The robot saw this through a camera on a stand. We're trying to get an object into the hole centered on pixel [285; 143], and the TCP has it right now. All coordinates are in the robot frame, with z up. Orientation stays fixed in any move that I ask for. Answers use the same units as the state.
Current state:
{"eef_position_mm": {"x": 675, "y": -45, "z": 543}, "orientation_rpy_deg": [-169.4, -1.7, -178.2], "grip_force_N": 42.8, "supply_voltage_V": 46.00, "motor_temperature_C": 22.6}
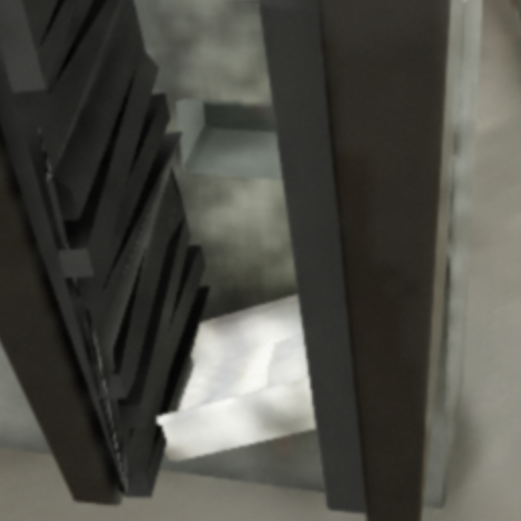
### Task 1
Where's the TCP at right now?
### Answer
{"x": 675, "y": -45, "z": 543}
